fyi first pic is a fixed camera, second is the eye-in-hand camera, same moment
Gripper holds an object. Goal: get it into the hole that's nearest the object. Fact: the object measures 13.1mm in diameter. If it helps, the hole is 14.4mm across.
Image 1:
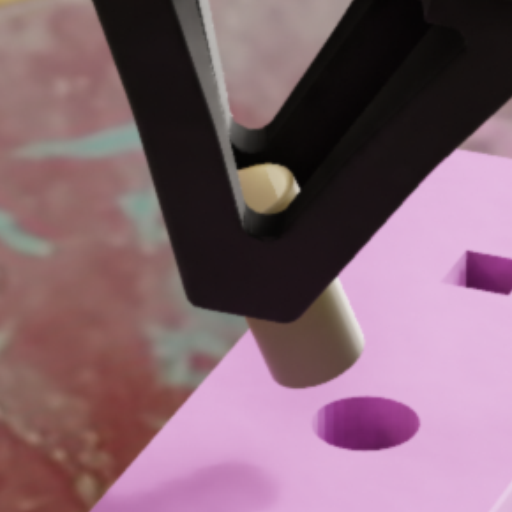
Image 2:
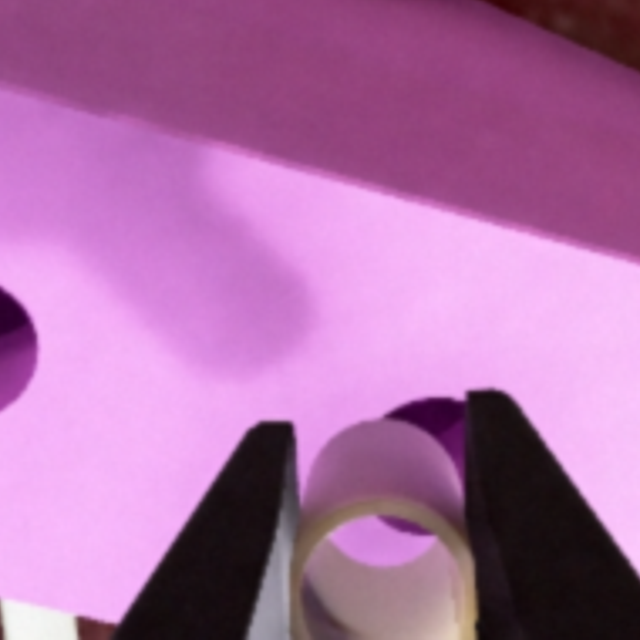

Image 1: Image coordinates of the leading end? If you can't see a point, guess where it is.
x=317, y=357
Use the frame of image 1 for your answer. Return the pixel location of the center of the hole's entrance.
x=365, y=423
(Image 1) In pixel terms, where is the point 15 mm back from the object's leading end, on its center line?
x=278, y=268
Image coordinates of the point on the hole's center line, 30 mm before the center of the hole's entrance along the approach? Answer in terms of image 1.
x=364, y=224
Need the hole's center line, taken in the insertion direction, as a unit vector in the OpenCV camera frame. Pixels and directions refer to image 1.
[0.03, 0.87, 0.49]
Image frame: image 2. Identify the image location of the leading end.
x=383, y=498
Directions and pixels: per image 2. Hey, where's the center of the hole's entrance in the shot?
x=433, y=467
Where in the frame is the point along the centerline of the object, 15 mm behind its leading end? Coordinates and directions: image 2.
x=382, y=549
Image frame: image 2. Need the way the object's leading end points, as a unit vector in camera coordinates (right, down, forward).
[0.03, 0.09, 1.00]
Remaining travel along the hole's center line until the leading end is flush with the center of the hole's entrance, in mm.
13.4 mm
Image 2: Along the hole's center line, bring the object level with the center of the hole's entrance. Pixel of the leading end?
x=365, y=414
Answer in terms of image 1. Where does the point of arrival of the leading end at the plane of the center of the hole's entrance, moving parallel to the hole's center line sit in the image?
x=318, y=446
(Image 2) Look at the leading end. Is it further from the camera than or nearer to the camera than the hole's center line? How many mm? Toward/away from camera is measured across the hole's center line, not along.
7.0 mm nearer
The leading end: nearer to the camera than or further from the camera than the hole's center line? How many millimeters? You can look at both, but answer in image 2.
7.0 mm nearer
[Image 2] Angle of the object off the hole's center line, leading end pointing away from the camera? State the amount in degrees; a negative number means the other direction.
20
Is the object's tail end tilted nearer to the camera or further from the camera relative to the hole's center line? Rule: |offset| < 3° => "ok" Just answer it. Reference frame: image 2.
Nearer
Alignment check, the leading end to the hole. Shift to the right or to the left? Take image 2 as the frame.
Right
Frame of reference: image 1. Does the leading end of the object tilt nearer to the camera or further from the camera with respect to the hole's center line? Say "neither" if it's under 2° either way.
Further
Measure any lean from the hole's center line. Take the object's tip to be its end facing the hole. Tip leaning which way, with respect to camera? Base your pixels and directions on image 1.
Away from the camera.
